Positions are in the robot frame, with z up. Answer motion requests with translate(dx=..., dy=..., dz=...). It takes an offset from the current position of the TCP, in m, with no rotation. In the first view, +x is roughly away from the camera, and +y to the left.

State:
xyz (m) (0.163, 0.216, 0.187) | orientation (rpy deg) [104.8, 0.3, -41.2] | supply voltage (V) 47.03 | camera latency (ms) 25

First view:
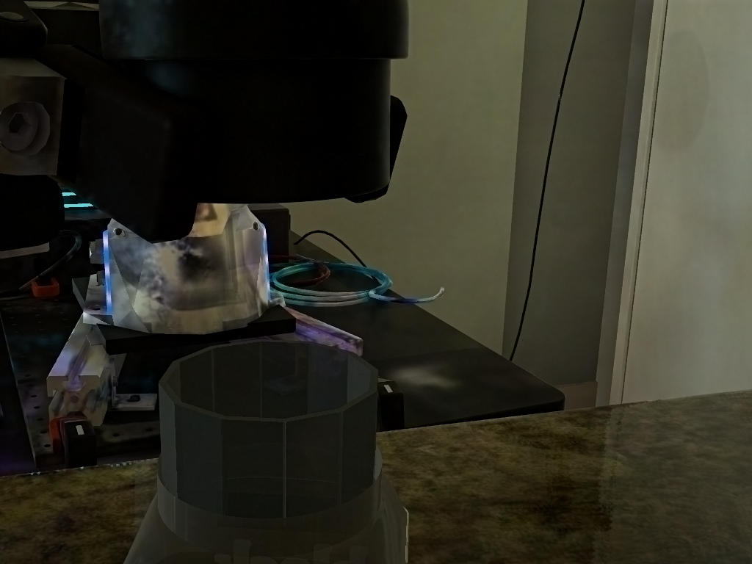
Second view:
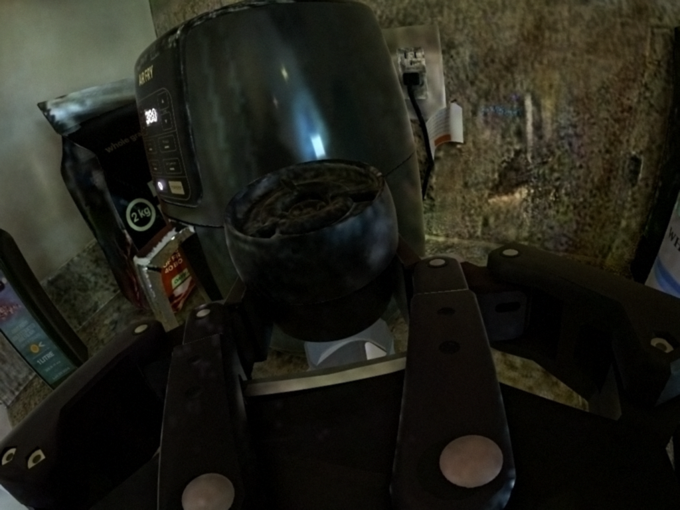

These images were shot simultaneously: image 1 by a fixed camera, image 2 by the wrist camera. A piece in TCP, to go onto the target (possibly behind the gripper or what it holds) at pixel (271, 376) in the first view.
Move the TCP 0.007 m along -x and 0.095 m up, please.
translate(dx=-0.007, dy=0.000, dz=0.095)
